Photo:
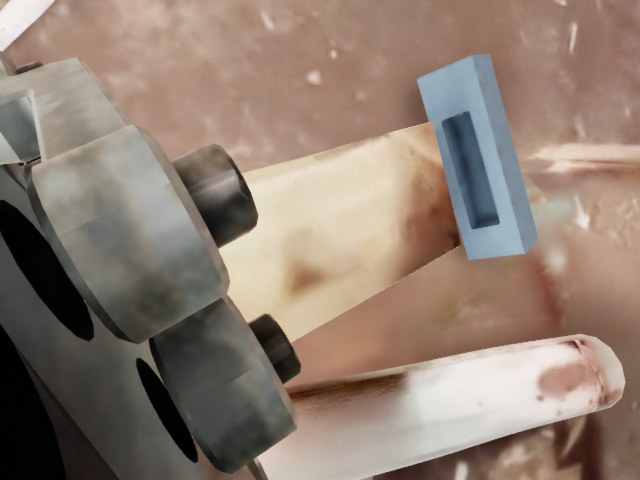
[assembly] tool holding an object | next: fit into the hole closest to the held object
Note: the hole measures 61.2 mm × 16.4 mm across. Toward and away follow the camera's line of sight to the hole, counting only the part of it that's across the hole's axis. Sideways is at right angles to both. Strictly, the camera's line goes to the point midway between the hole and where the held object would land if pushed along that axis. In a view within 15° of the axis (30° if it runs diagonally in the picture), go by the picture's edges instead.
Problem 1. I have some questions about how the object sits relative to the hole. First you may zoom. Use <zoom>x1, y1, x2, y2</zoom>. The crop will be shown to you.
<zoom>210, 20, 570, 380</zoom>
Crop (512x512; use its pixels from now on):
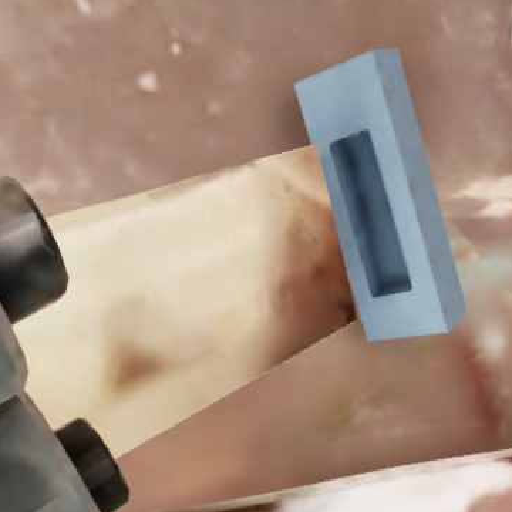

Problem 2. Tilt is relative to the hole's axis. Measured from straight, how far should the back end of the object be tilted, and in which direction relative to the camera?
7.2°, toward the camera

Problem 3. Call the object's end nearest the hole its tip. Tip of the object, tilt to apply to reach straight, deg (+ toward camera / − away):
-7.2°

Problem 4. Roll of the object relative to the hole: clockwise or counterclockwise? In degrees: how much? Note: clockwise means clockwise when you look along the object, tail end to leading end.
clockwise, 1.4°

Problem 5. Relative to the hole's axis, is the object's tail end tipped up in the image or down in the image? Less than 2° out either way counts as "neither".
up

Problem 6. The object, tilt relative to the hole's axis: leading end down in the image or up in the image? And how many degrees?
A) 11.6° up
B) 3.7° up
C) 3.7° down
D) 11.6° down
C

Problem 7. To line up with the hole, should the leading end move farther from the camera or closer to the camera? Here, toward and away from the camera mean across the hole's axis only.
closer

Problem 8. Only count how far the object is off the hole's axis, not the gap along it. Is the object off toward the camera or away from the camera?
away from the camera

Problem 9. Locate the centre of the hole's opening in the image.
(370, 216)

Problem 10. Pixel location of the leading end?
(322, 236)

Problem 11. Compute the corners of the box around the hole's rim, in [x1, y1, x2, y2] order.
[327, 128, 413, 298]

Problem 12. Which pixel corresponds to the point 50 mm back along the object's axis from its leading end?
(223, 275)

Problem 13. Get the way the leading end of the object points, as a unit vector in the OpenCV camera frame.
[0.72, -0.29, 0.63]

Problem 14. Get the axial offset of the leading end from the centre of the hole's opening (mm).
36.0 mm

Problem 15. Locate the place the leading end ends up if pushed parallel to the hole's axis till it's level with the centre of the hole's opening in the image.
(364, 214)

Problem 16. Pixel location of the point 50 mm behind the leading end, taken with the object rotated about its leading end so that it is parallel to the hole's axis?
(243, 277)
